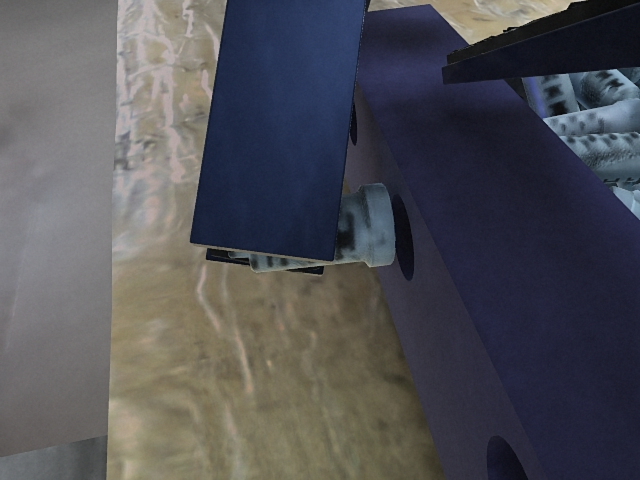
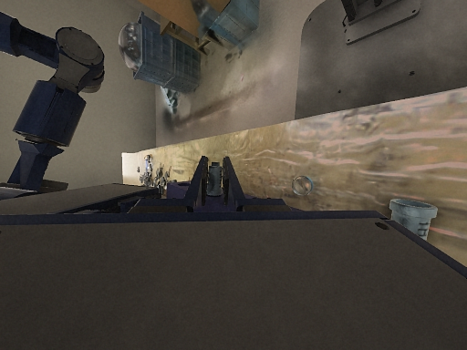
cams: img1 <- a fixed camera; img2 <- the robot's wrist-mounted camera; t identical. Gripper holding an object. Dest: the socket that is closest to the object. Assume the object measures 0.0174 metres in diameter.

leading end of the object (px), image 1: (386, 223)
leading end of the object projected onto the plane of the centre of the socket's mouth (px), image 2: (213, 195)
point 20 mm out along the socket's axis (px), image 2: (214, 176)
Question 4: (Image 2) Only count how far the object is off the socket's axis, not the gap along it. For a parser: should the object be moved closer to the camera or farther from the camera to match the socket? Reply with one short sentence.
It should be moved farther from the camera.
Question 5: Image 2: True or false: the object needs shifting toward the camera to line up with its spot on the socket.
False
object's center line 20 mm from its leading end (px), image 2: (215, 174)
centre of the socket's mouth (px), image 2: (213, 194)
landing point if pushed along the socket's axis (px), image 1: (399, 221)
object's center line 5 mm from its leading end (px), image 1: (363, 226)
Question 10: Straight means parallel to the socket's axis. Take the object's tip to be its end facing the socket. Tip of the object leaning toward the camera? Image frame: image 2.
No
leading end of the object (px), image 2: (214, 193)
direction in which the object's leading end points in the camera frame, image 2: [-0.08, 0.98, 0.18]
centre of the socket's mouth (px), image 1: (402, 237)
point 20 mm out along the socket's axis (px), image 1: (308, 251)
